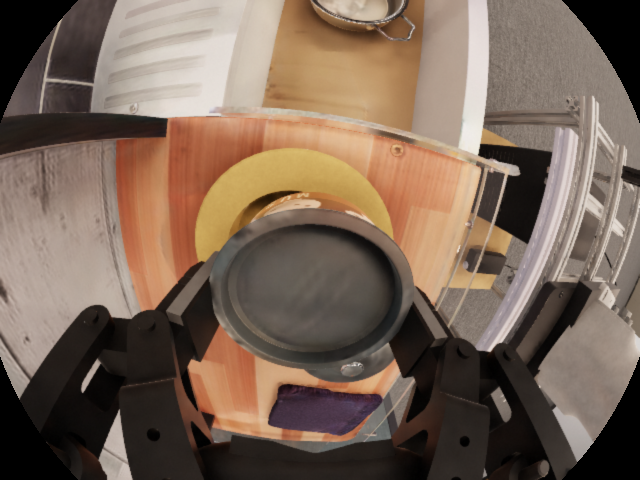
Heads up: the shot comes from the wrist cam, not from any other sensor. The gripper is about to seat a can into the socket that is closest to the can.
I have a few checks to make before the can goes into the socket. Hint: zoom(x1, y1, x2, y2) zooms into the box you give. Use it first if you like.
zoom(150, 20, 450, 320)
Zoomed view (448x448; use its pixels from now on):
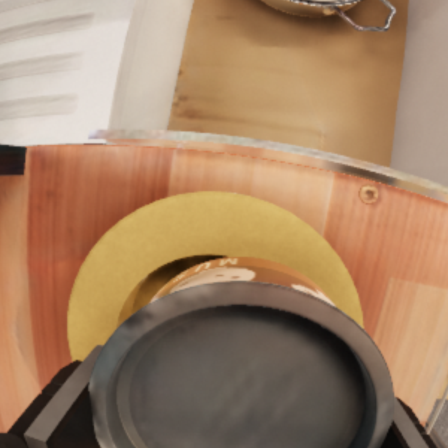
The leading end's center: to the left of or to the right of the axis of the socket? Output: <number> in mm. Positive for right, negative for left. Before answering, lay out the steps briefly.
Leading end at (241, 362), socket at (210, 353)
Gap along the axis ≈ 14.8 mm
Pushed straight in, it lands at (241, 340)
Its miss has a component of 29.2 px right
Scale that way ≈ 3.06 px/mm
Offset = 29.2 / 3.06 = 9.5 mm
Answer: +9.5
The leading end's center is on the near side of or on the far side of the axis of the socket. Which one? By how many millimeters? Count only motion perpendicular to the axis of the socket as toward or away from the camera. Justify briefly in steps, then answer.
Leading end at (241, 362), socket at (210, 353)
Gap along the axis ≈ 14.8 mm
Pushed straight in, it lands at (241, 340)
Its miss has a component of 16.2 px to the near side
Scale that way ≈ 2.77 px/mm
Offset = 16.2 / 2.77 = 5.8 mm
Answer: near side, 5.8 mm
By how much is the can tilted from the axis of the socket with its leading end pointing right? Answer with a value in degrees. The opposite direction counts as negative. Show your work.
Leading end at (241, 362)
30 mm back along its center line: (239, 433)
If it were straight, that would be at (240, 427)
The difference has a component of 0.3 px left
At about 4.72 px/mm, that's 0.3 / 4.72 = 0.1 mm
Its tail end leans asin(0.1 / 30) = 0° that way
Answer: 0
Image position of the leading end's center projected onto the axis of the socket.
(206, 376)
